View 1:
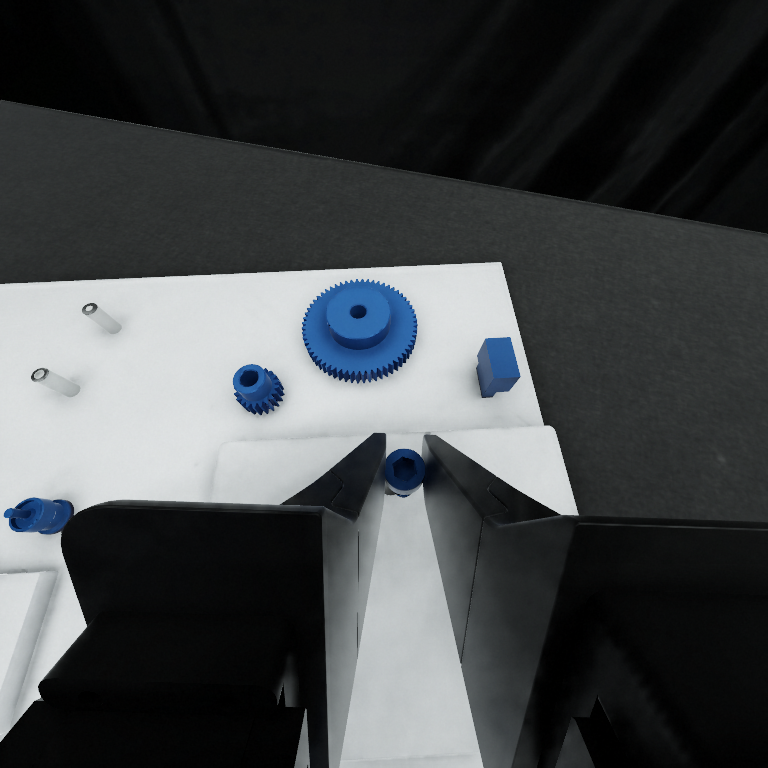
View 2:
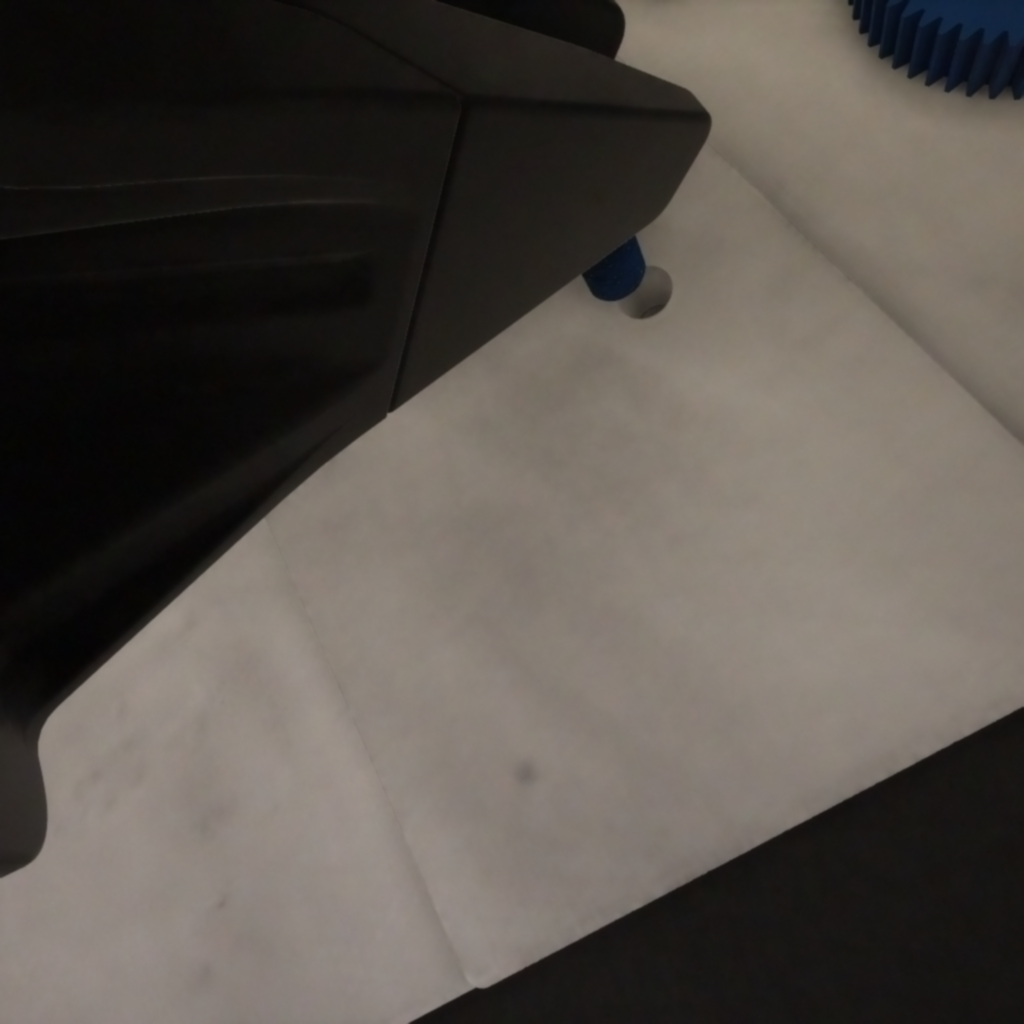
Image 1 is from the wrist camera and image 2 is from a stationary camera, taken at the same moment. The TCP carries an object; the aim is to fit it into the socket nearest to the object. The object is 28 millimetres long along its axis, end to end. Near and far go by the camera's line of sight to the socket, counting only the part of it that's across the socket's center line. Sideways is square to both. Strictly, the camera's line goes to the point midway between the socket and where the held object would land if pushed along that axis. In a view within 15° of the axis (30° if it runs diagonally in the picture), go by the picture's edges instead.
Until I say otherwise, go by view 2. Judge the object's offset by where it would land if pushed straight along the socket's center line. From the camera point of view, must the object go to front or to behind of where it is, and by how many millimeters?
To behind, 5 mm
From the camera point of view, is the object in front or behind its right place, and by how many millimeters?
In front, 5 mm
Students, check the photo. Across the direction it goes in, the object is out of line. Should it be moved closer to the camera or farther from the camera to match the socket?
Farther
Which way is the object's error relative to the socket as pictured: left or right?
Left
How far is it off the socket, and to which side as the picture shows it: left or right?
2 mm to the left
